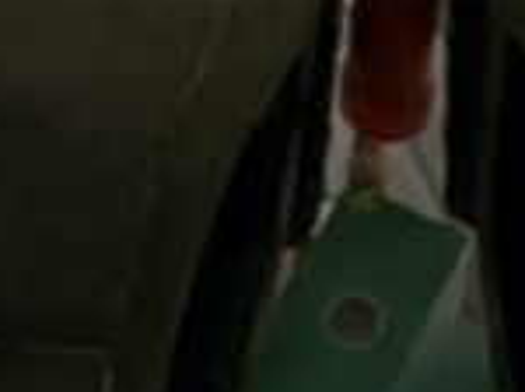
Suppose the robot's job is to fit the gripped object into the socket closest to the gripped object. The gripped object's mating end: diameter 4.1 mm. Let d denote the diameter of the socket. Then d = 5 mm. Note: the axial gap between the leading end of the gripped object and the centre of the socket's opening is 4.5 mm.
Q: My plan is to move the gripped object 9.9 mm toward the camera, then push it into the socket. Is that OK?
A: Not yet. Swing the gripped object's tail end 3.0° away from the camera, pivoting on its leading end. Then make that move, and push it straight in.

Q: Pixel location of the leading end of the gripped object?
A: (364, 203)

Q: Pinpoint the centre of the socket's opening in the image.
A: (353, 319)

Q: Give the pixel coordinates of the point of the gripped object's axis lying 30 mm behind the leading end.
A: (379, 32)

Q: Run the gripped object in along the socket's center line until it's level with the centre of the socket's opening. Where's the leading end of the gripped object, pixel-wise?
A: (362, 227)

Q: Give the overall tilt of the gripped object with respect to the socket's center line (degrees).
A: 3.0°
